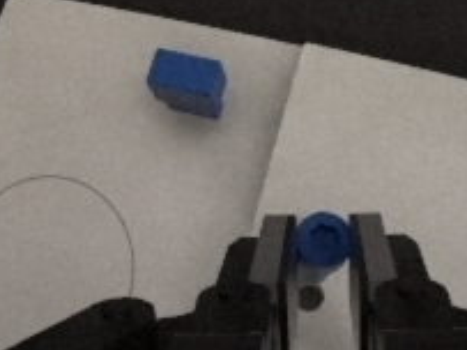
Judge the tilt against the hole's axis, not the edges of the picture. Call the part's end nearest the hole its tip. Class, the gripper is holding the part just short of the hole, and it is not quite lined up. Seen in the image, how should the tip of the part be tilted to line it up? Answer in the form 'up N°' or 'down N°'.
up 5.4°
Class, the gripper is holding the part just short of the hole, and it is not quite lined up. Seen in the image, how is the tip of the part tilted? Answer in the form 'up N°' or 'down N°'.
down 5.4°
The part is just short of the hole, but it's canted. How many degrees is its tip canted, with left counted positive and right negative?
+5.8°
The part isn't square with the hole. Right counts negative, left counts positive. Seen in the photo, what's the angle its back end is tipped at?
-5.8°
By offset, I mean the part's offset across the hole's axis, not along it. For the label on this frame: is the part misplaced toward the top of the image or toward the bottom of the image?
Top
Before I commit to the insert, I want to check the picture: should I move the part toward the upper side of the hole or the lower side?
Move it toward the lower side in the picture.
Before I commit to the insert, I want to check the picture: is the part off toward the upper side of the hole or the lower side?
It's off toward the upper side in the picture.
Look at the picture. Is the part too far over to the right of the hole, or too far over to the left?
right
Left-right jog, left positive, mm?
2.5 mm
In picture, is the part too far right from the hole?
Yes
